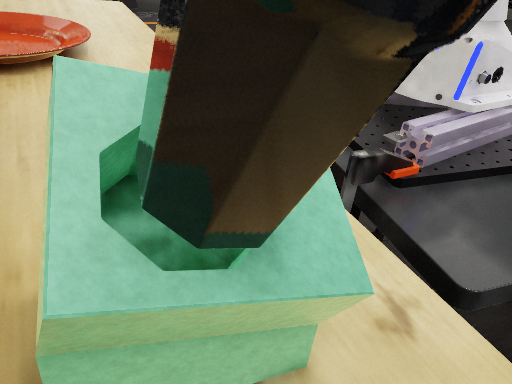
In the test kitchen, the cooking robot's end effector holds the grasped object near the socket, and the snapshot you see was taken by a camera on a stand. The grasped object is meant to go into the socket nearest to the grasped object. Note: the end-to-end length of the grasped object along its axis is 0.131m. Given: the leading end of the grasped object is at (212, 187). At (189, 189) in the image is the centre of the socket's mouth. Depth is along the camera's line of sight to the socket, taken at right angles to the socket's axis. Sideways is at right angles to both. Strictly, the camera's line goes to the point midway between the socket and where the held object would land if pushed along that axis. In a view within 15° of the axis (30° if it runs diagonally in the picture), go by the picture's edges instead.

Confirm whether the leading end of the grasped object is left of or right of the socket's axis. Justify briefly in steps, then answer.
Leading end at (212, 187), socket at (189, 189)
Gap along the axis ≈ 5.9 mm
Pushed straight in, it lands at (206, 196)
Its miss has a component of 17.7 px right
Scale that way ≈ 2.85 px/mm
Offset = 17.7 / 2.85 = 6.2 mm
=> Right
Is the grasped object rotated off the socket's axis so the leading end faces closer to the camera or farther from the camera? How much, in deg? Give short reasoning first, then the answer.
Leading end at (212, 187)
50 mm back along its center line: (271, 65)
If it were straight, that would be at (281, 84)
The difference has a component of 11.5 px farther from the camera
At about 2.15 px/mm, that's 11.5 / 2.15 = 5.3 mm
Its rear end leans asin(5.3 / 50) = 6° that way, so its leading end points closer to the camera
=> Closer, 6°
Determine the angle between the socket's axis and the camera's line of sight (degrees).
38°
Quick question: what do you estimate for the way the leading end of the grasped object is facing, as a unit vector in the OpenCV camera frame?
[-0.38, 0.64, 0.67]
